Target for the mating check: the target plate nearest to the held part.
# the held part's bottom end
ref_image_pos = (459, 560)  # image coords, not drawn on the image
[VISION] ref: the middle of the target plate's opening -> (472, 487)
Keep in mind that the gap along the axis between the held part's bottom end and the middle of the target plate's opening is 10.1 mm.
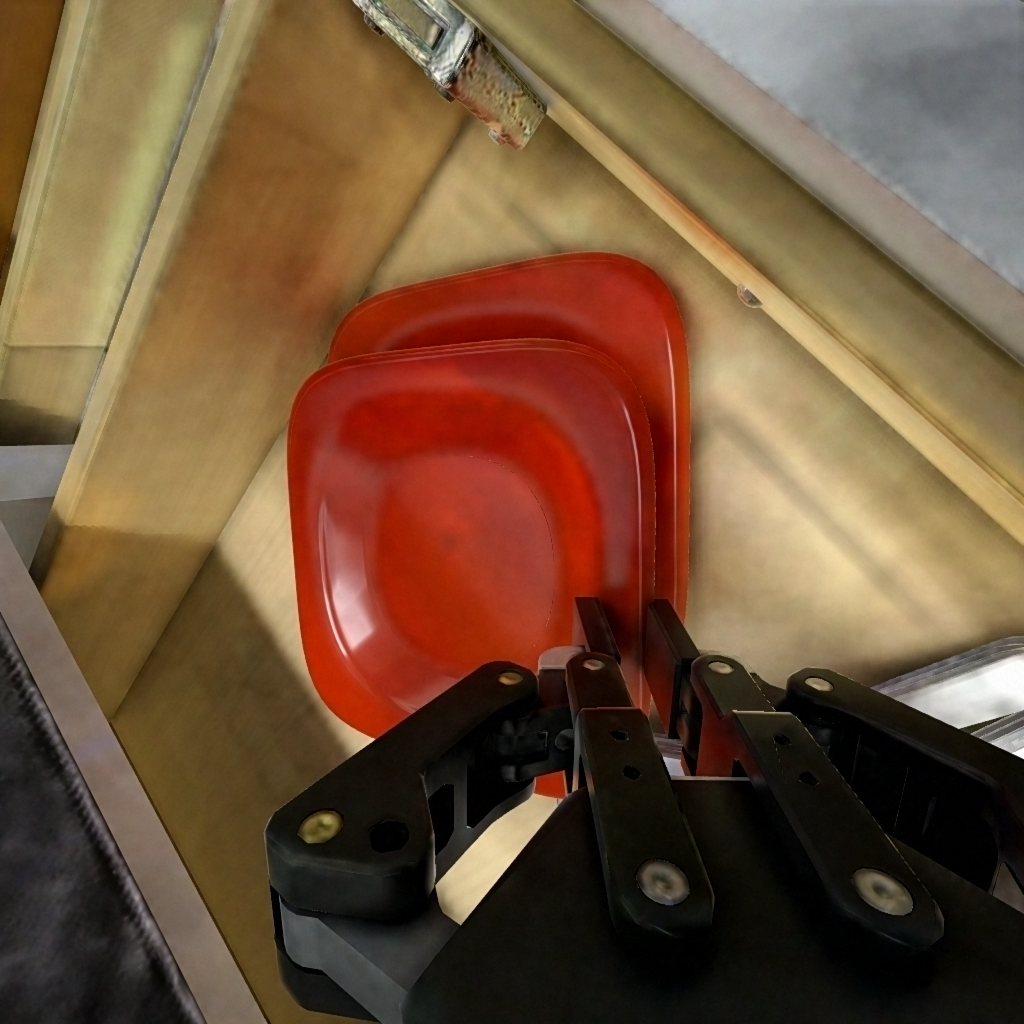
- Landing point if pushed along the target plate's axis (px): (474, 555)
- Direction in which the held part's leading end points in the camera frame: [0.49, -0.14, 0.86]
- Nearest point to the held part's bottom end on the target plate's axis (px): (456, 490)
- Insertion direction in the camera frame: [0.50, -0.13, 0.86]
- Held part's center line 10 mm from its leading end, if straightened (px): (443, 566)
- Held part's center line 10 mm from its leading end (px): (443, 566)

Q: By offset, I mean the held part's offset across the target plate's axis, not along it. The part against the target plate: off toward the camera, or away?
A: away

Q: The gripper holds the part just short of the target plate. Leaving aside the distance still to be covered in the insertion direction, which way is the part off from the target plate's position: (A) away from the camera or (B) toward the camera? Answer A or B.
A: A

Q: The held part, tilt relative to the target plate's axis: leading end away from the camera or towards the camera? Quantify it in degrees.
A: 0.0°

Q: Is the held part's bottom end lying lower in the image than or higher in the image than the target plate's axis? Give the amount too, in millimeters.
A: 25.3 mm lower

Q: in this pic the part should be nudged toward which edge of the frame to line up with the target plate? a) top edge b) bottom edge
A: a
